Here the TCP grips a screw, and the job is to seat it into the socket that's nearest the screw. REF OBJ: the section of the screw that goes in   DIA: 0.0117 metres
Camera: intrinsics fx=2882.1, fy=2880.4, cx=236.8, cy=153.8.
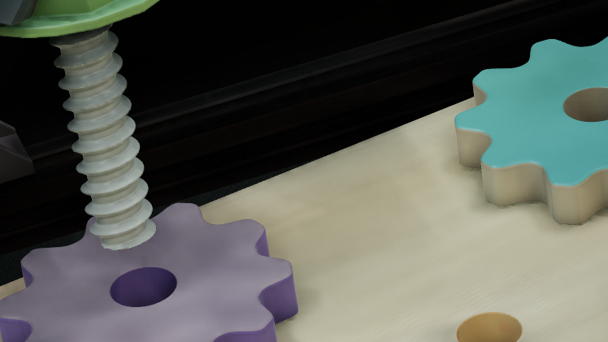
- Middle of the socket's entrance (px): [143, 286]
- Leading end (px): [127, 237]
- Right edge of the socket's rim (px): [176, 279]
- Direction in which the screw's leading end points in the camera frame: [0.17, 0.91, 0.38]
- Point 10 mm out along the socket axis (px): [134, 240]

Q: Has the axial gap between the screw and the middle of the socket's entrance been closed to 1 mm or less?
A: No
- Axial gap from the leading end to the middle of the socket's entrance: 10 mm
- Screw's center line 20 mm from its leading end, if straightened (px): [109, 143]
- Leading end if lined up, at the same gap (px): [134, 240]
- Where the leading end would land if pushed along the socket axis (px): [136, 283]

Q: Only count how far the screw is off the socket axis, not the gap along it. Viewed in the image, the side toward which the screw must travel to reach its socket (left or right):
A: Right

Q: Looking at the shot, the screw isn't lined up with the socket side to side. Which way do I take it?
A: Right

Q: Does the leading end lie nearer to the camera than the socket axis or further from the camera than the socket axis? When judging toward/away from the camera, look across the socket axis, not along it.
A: Further

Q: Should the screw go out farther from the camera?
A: No

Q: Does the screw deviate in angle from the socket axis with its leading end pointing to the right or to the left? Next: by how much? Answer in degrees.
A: 0 deg

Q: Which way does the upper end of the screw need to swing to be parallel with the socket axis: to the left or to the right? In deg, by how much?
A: 0 deg

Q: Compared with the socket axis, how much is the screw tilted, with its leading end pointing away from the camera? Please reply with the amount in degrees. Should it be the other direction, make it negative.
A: -10

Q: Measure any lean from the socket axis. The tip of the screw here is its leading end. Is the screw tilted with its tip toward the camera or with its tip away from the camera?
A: It's tilted 10° with its tip toward the camera.
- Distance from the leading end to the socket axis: 2 mm
